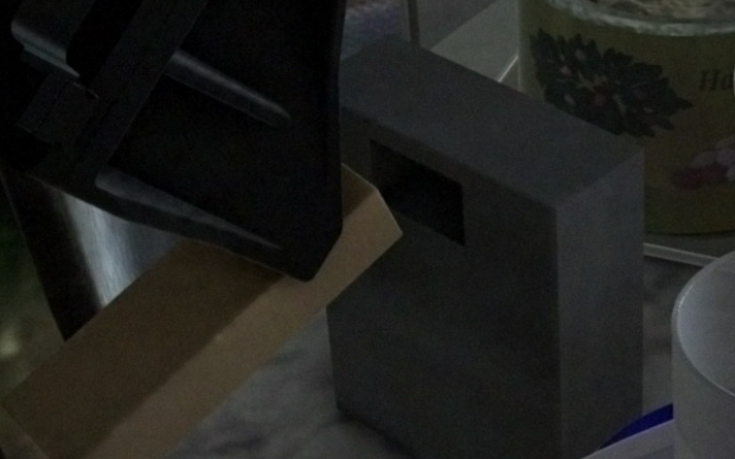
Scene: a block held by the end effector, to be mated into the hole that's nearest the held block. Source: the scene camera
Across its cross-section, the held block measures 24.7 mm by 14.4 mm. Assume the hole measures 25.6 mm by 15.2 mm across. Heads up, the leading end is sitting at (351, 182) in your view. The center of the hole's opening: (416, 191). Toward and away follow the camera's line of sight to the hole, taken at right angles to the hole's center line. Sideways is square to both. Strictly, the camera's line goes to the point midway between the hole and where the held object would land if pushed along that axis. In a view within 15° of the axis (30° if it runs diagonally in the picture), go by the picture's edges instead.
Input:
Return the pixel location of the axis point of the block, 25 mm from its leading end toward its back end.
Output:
(254, 271)

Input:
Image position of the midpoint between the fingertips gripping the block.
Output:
(282, 219)

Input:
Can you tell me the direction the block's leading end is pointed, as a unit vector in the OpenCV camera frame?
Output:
[0.72, -0.65, 0.24]

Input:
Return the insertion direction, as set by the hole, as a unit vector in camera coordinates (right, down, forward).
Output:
[0.70, -0.43, 0.56]

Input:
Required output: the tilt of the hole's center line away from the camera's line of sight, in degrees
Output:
56

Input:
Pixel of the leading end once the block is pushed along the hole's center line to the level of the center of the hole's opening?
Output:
(426, 135)

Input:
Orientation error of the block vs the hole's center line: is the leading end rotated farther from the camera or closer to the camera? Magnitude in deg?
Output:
21 deg closer

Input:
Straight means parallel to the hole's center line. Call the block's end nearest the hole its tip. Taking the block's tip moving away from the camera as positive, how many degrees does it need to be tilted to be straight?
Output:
21°

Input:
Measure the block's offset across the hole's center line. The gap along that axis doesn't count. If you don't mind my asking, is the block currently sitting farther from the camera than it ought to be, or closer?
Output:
closer

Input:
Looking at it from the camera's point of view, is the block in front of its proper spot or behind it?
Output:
front

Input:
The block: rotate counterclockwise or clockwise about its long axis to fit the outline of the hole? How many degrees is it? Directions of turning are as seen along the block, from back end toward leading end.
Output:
1 deg clockwise
